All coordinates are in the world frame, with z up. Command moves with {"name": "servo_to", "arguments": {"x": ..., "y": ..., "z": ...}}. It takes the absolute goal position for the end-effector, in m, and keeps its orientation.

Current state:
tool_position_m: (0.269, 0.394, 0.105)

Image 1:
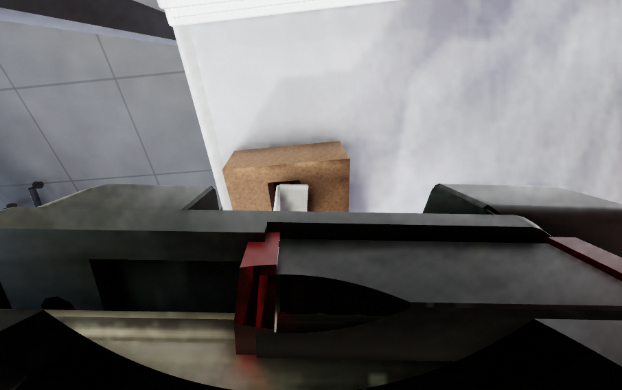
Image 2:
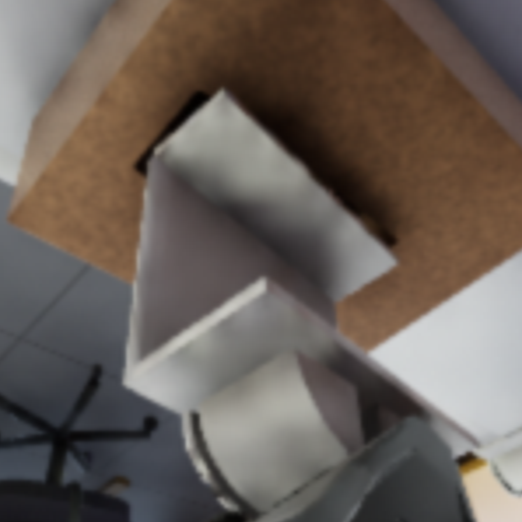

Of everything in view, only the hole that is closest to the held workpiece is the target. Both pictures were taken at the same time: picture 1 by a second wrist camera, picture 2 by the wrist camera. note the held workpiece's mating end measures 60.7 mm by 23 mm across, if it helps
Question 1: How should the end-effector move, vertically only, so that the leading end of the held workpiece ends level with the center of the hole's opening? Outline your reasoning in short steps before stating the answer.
Now at (0.269, 0.394, 0.105)
Move by (0.000, 0.000, -0.004)
x: 0.269 + 0.000 = 0.269
y: 0.394 + 0.000 = 0.394
z: 0.105 - 0.004 = 0.101
=> {"name": "servo_to", "arguments": {"x": 0.269, "y": 0.394, "z": 0.101}}
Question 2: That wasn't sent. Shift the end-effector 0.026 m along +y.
{"name": "servo_to", "arguments": {"x": 0.269, "y": 0.420, "z": 0.105}}
